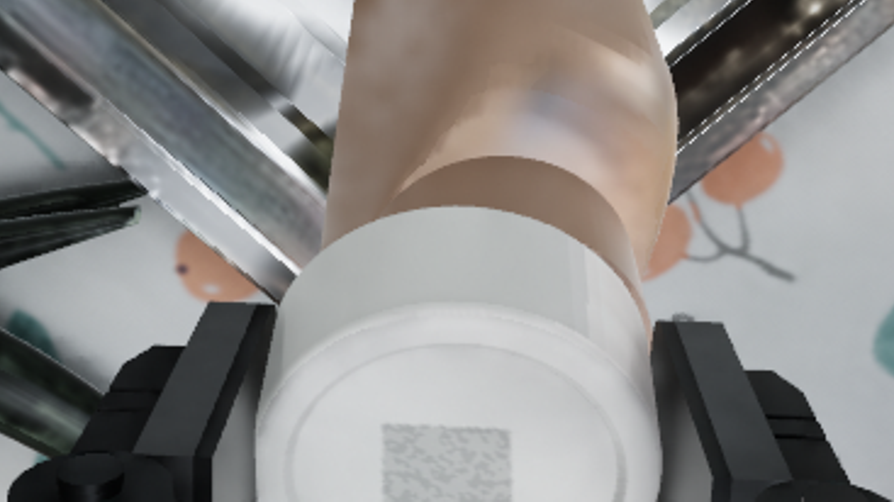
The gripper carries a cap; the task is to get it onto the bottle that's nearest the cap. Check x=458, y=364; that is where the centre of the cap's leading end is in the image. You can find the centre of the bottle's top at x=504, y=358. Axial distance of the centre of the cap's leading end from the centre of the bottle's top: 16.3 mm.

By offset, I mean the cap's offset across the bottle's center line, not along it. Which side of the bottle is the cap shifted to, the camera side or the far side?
The camera side, 10.8 mm.
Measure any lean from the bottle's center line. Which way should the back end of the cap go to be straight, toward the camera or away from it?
Toward the camera, by 4°.
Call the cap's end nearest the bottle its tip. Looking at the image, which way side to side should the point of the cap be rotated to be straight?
Left
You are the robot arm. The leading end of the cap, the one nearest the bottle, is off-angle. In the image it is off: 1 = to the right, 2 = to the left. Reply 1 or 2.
1
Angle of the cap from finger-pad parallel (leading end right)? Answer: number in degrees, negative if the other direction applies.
0
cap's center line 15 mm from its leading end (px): x=455, y=460
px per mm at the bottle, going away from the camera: 6.9
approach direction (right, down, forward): [-0.03, -0.40, 0.92]
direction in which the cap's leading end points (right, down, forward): [0.00, -0.45, 0.89]
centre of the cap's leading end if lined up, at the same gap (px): x=511, y=442
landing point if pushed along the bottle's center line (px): x=456, y=284
